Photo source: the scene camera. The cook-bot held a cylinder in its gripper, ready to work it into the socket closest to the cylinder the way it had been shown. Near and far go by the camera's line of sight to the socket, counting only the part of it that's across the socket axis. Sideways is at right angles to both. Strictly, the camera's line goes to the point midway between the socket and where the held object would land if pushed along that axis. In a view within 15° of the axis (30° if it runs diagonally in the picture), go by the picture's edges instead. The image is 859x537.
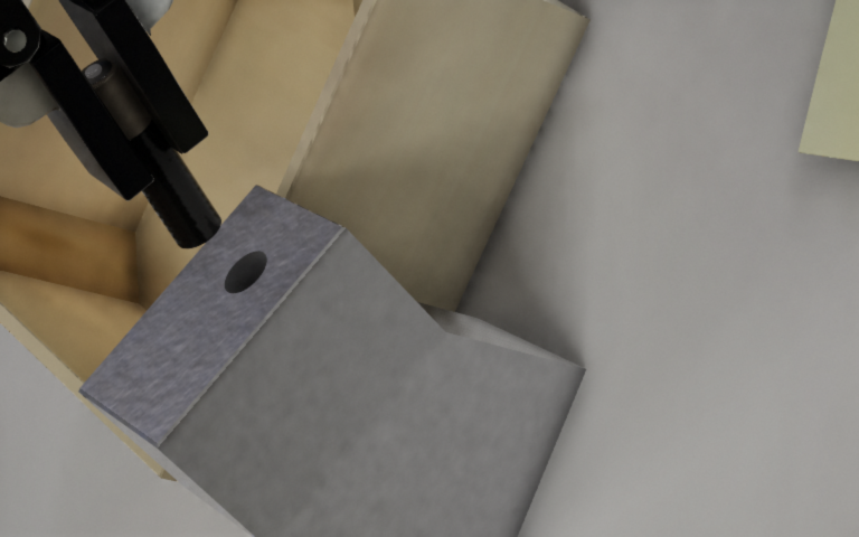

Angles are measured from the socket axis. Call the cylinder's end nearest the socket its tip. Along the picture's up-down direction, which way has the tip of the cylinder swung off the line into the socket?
Downward

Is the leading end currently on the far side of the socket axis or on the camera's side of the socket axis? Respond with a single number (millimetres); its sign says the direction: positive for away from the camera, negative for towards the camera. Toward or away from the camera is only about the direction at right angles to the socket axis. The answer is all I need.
3.2

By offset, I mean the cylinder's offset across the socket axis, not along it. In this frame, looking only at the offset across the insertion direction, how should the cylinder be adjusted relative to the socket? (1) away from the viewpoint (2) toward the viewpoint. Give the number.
2

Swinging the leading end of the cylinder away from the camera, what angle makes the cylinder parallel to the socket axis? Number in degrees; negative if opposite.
-1

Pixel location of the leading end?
[199, 232]

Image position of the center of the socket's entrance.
[245, 272]

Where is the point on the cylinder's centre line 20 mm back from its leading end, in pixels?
[152, 160]

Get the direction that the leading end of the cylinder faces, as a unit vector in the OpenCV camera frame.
[0.43, 0.72, 0.55]

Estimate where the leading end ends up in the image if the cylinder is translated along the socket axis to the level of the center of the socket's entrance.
[237, 269]

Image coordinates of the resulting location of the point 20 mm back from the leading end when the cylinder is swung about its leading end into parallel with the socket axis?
[138, 171]
